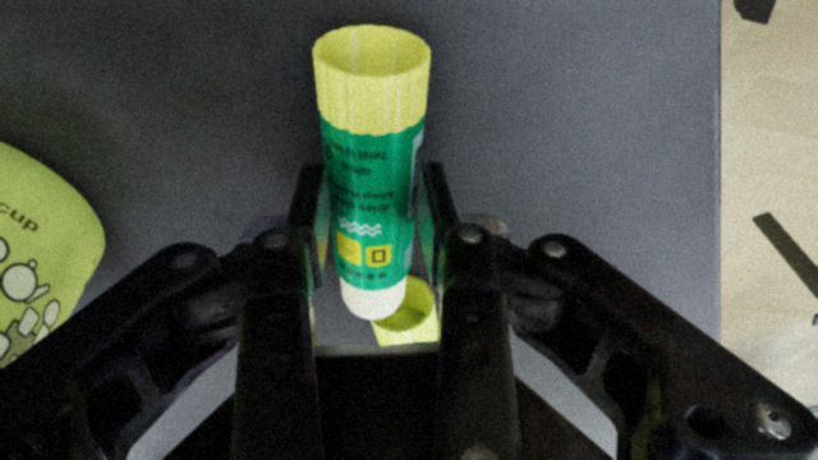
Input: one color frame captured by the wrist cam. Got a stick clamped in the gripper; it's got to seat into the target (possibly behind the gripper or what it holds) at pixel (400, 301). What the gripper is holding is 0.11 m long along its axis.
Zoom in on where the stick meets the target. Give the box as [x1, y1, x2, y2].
[190, 80, 530, 420]
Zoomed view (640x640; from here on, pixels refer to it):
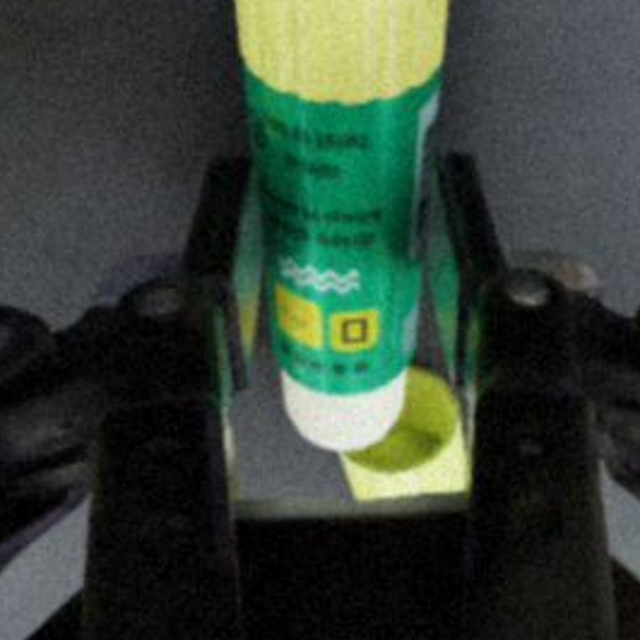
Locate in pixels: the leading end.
[344, 405]
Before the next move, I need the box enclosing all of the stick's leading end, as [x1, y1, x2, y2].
[290, 362, 398, 452]
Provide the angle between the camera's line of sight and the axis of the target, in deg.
35
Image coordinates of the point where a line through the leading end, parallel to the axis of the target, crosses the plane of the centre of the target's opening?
[351, 426]
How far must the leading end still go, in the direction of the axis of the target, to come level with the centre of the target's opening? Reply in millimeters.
8.6 mm
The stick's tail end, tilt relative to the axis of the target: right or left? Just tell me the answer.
Right
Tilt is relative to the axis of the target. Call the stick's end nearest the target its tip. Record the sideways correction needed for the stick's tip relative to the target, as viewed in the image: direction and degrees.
Right, 10°
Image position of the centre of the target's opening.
[395, 416]
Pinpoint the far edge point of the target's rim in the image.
[381, 372]
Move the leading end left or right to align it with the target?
Right
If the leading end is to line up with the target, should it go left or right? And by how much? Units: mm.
10.7 mm right
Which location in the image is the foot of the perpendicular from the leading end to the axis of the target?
[390, 395]
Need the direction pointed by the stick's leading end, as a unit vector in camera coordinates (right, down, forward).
[-0.06, 0.68, 0.73]
